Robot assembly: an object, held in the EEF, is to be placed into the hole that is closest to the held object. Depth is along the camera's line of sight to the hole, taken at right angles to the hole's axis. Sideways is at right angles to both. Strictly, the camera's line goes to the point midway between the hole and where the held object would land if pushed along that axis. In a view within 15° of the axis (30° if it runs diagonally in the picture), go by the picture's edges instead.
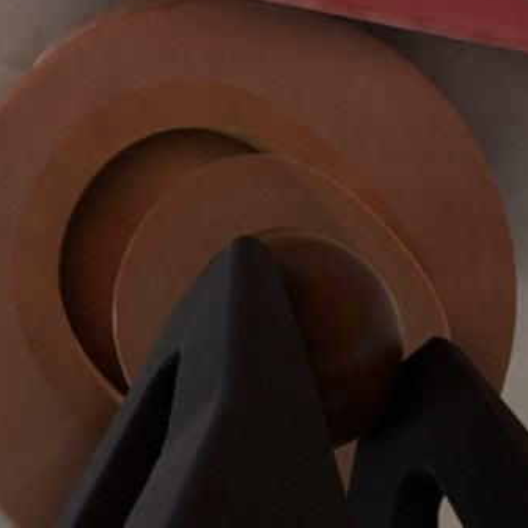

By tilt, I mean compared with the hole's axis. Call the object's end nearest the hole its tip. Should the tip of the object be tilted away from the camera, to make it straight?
Yes
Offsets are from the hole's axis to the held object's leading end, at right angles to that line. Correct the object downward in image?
No
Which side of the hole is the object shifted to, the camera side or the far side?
The far side, 6.4 mm.
